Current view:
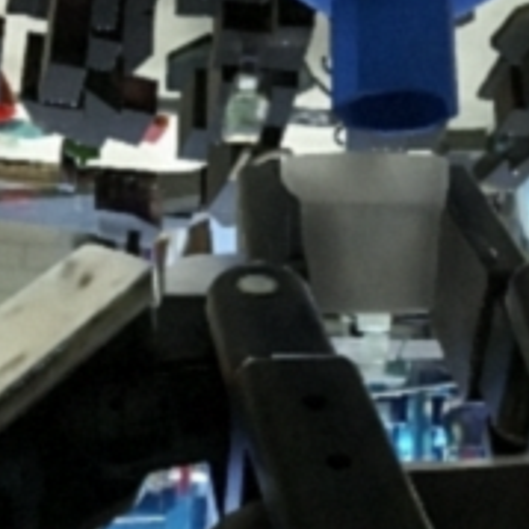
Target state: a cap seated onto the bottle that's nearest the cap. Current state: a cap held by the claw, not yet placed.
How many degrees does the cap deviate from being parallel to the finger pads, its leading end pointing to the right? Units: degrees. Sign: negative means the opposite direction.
+1
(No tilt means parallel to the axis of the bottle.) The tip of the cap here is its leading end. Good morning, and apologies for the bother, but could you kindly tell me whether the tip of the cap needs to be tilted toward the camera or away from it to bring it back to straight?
Away
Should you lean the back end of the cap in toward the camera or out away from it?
toward
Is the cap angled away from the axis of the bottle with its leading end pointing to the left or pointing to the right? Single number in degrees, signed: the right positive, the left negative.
+1
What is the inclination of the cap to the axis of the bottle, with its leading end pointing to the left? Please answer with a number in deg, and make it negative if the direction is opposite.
-1
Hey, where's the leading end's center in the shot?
(364,159)
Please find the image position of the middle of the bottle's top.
(396,112)
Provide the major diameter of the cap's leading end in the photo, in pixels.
167 px
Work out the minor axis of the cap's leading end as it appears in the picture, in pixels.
17 px
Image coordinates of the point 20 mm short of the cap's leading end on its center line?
(362,292)
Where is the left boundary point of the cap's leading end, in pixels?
(281,160)
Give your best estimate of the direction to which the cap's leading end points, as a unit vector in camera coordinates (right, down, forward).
[0.03, -0.98, 0.20]
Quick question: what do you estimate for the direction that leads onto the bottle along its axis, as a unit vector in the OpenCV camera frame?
[0.07, -0.90, 0.42]
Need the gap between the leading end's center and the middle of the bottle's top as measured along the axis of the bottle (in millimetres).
7.9 mm
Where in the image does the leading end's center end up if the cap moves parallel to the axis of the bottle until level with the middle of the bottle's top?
(364,111)
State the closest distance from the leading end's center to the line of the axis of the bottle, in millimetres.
5.0 mm
